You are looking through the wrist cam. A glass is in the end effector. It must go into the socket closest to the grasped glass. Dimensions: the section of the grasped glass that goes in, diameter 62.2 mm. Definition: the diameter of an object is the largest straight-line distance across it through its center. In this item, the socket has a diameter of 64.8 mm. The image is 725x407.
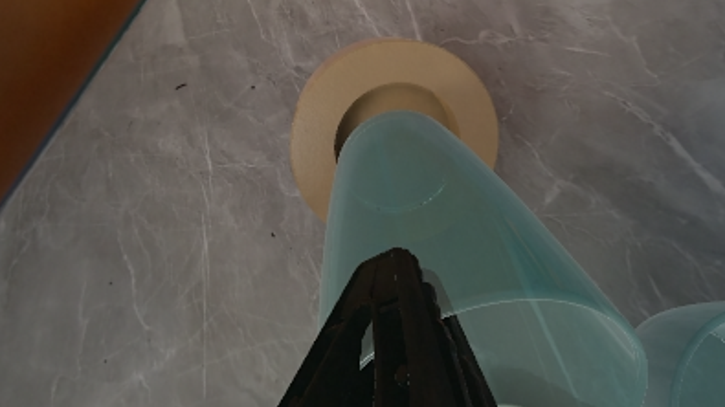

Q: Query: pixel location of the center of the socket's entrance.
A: (398, 146)
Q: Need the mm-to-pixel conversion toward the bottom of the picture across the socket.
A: 1.9
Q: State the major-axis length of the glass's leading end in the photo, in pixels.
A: 116
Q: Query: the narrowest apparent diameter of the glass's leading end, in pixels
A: 98
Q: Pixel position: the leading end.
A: (396, 161)
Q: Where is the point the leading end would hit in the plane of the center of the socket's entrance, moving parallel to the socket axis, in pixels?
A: (393, 156)
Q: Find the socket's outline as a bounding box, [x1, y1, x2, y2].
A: [334, 82, 460, 206]
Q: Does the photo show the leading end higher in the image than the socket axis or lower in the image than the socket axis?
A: Lower
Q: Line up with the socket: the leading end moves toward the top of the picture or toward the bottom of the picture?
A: Up
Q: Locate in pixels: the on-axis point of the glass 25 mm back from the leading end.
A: (407, 192)
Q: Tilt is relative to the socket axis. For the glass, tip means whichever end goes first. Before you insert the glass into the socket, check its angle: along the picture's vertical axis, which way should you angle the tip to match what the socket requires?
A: Down
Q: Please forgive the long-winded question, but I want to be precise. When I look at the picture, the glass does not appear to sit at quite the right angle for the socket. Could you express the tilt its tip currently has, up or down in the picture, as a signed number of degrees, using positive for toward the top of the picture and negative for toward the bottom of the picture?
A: +12°
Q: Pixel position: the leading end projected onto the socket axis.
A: (402, 150)
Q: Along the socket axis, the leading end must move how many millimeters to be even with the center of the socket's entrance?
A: Unclear from this far: roughly 4 to 26 mm. A closer look would help.
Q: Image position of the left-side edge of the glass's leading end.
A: (338, 164)
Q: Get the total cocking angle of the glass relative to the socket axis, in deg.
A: 12
